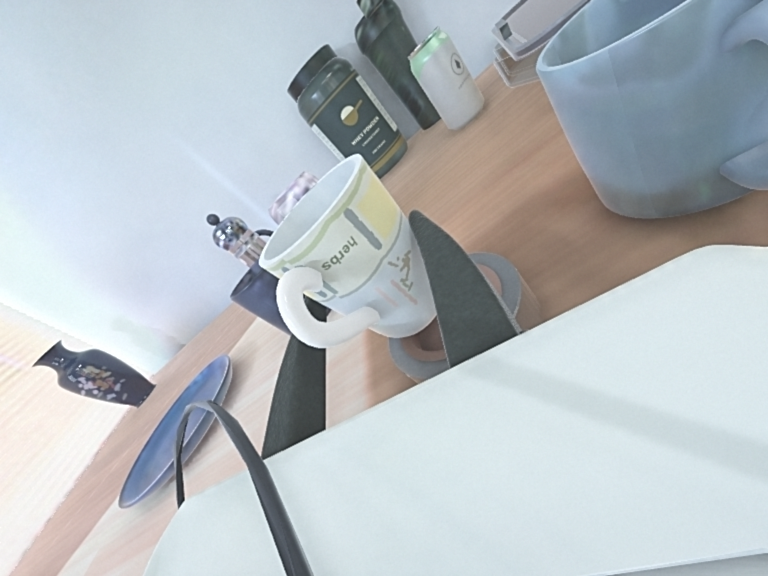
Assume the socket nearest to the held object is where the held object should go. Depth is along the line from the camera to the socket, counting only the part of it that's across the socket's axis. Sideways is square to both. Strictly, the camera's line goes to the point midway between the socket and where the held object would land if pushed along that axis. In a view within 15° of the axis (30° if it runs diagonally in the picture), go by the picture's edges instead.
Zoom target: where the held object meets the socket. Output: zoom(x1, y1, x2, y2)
zoom(260, 110, 560, 410)
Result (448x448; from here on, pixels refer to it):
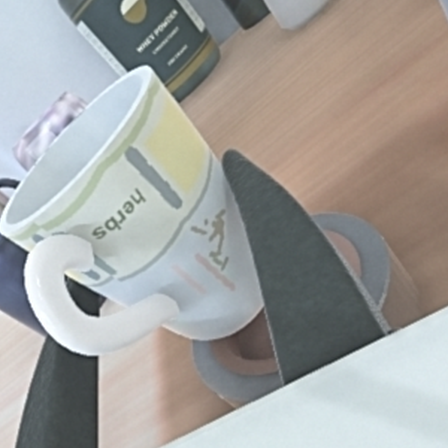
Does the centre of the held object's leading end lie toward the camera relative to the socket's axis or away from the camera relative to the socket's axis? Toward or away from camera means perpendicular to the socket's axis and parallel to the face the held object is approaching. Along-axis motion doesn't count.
away
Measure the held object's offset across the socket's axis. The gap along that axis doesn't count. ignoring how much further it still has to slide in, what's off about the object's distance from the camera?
it's too far
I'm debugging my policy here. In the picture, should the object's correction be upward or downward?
Upward
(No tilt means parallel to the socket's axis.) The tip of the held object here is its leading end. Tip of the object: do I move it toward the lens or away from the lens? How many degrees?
Toward the lens, 4°
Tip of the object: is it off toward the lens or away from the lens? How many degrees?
Away from the lens, 4°
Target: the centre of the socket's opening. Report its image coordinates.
(276, 296)
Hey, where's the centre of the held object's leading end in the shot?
(228, 292)
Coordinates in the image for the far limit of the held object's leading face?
(208, 269)
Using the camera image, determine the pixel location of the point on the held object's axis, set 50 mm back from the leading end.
(149, 219)
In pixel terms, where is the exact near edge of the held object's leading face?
(254, 319)
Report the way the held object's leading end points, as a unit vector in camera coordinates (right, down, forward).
[0.64, 0.57, 0.51]
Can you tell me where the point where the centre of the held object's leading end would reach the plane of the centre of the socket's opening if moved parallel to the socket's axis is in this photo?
(234, 298)
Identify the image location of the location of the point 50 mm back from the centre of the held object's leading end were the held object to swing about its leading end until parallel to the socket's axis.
(148, 215)
